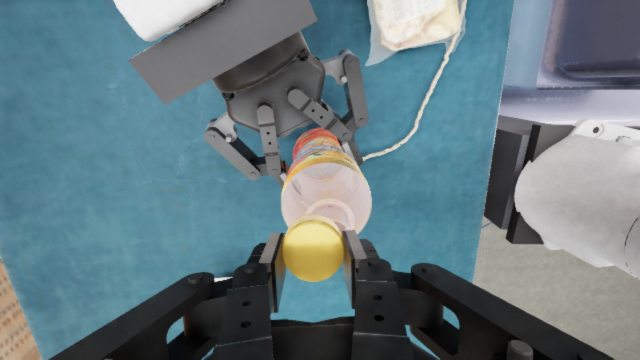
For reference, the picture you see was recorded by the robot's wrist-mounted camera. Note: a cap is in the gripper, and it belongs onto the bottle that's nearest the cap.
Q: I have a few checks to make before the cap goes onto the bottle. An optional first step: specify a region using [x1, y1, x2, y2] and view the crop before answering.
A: [270, 170, 420, 320]
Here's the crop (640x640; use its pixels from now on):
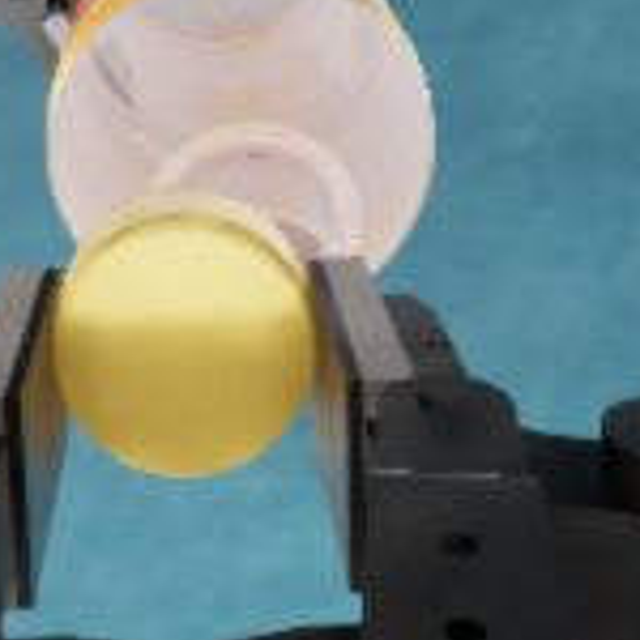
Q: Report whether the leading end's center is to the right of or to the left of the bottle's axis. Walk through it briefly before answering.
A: Leading end at (184, 306), bottle at (259, 293)
Gap along the axis ≈ 7.3 mm
Pushed straight on, it lands at (185, 278)
Its miss has a component of 73.1 px left
Scale that way ≈ 7.57 px/mm
Offset = 73.1 / 7.57 = 9.7 mm
So: left
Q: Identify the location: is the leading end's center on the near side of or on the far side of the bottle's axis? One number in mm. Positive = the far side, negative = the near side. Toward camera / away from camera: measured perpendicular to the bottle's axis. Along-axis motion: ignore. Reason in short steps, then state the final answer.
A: Leading end at (184, 306), bottle at (259, 293)
Gap along the axis ≈ 7.3 mm
Pushed straight on, it lands at (185, 278)
Its miss has a component of 18.8 px to the near side
Scale that way ≈ 6.76 px/mm
Offset = 18.8 / 6.76 = 2.8 mm
So: -2.8
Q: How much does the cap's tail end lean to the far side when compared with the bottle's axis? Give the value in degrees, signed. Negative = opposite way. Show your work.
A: Leading end at (184, 306)
20 mm back along its center line: (185, 348)
If it were straight, that would be at (184, 396)
The difference has a component of 43.6 px to the near side
At about 7.85 px/mm, that's 43.6 / 7.85 = 5.6 mm
Its tail end leans asin(5.6 / 20) = 16° that way, so its leading end points to the far side
So: -16
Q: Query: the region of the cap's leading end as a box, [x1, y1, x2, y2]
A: [63, 185, 305, 425]
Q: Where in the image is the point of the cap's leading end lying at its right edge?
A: (305, 299)
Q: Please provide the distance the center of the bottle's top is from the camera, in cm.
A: 17.3 cm
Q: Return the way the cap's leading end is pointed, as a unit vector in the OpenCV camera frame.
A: [-0.03, -0.03, 1.00]
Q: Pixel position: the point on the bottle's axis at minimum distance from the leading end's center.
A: (261, 321)
